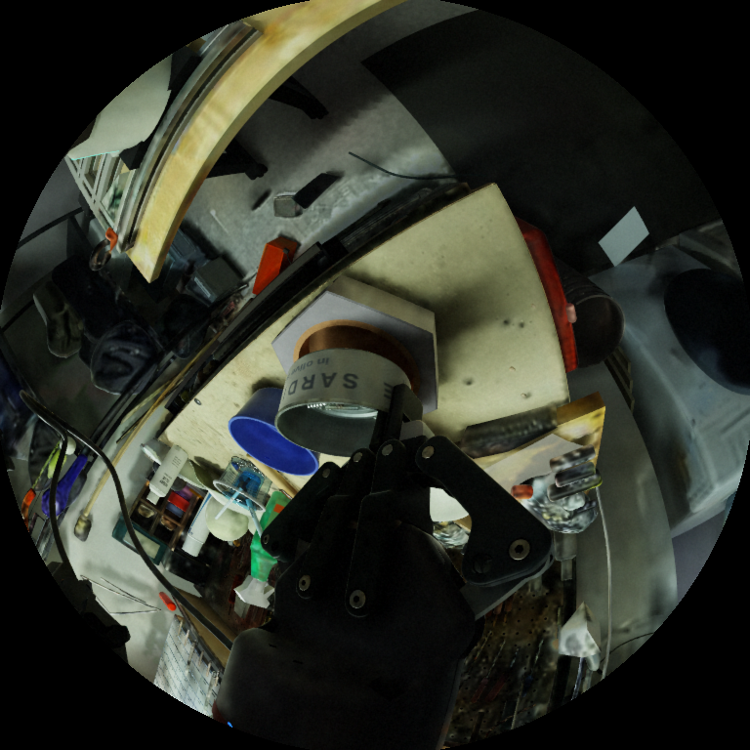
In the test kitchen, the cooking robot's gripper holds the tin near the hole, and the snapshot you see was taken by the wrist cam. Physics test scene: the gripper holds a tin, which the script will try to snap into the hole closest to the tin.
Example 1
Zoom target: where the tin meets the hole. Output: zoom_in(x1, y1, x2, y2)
zoom_in(230, 260, 460, 490)
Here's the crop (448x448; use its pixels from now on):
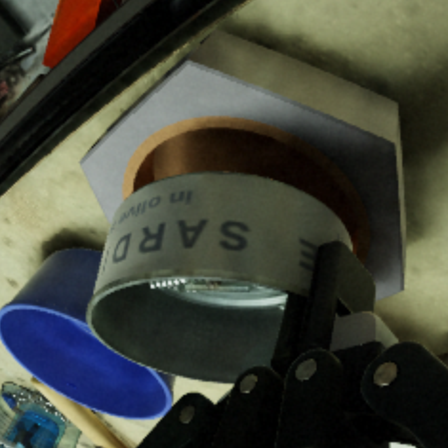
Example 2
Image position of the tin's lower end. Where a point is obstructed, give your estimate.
(230, 247)
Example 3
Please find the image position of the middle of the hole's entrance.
(240, 228)
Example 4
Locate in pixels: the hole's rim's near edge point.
(277, 138)
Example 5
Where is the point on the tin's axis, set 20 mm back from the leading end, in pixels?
(225, 300)
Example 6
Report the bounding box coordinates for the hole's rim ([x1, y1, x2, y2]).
[132, 128, 357, 303]
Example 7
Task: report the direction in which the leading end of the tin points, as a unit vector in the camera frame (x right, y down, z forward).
[0.03, -0.81, 0.58]
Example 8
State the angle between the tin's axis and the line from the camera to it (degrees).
58
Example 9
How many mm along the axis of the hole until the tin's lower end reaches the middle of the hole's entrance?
11.0 mm
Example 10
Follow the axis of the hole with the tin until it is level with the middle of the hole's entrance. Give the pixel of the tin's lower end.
(239, 226)
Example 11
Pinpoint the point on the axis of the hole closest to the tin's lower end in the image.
(231, 249)
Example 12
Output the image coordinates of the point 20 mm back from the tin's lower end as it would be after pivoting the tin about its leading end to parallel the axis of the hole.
(212, 291)
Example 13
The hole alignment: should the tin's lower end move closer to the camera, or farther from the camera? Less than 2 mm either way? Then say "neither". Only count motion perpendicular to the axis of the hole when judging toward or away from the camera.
neither
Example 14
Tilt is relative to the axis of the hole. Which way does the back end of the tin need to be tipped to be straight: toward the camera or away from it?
The back end needs to be tipped toward the camera.
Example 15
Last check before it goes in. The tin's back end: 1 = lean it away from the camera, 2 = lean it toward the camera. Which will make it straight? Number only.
2
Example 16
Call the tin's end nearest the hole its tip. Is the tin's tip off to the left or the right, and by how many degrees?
The left, 13°
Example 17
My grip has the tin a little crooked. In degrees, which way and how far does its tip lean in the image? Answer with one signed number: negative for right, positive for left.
13°
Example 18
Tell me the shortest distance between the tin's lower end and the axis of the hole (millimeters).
0.9
